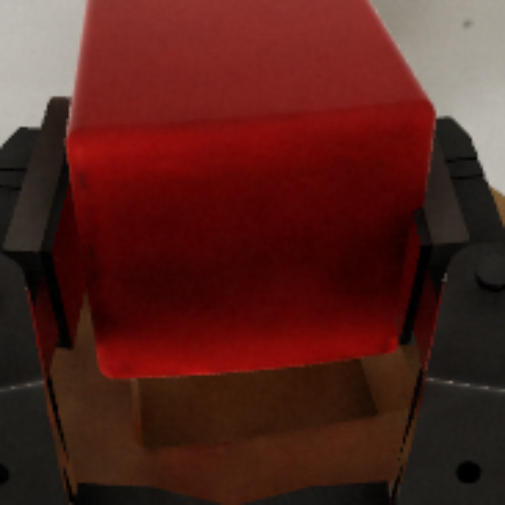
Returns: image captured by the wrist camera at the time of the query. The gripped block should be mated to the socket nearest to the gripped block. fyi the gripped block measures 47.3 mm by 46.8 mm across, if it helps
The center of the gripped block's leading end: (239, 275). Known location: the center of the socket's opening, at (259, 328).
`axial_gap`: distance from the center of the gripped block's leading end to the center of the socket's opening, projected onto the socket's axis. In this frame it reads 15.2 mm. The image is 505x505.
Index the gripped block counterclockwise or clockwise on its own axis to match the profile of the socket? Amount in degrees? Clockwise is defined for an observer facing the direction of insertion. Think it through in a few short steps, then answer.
Across its leading end, its midline runs from (106, 283) to (368, 261)
Matched to the socket, that would run from (106, 288) to (367, 256)
So it's rolled about 3° clockwise
Answer: counterclockwise, 3°
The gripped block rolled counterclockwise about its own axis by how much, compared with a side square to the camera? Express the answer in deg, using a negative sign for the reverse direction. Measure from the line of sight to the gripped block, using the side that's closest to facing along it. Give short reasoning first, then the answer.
Across its leading end, its midline runs from (106, 283) to (368, 261)
Square to the camera, that would run from (107, 274) to (371, 269)
So it's rolled about 6° counterclockwise
Answer: 6
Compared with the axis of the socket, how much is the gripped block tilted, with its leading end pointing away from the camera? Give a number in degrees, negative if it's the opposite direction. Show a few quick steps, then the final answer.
If it were straight, the gripped block would be seen about 44° from end-on
It's seen about 46° from end-on
Its back end leans 46 - 44 = 2° farther from the camera, so its leading end points closer to the camera
Answer: -2
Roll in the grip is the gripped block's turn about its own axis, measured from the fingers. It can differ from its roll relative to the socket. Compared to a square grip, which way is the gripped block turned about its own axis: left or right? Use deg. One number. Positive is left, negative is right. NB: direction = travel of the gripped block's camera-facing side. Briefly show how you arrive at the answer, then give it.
Across its leading end, its midline runs from (106, 283) to (368, 261)
Square in the fingers, that would run from (107, 274) to (371, 269)
So it's rolled about 5° right
Answer: -5
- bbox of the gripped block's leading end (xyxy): [101, 184, 400, 384]
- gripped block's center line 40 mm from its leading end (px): (237, 82)
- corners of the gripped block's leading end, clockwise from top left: (110, 202), (342, 184), (400, 357), (101, 384)
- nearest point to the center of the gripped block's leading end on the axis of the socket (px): (259, 273)
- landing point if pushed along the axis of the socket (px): (240, 329)
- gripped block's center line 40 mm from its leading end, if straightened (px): (234, 87)
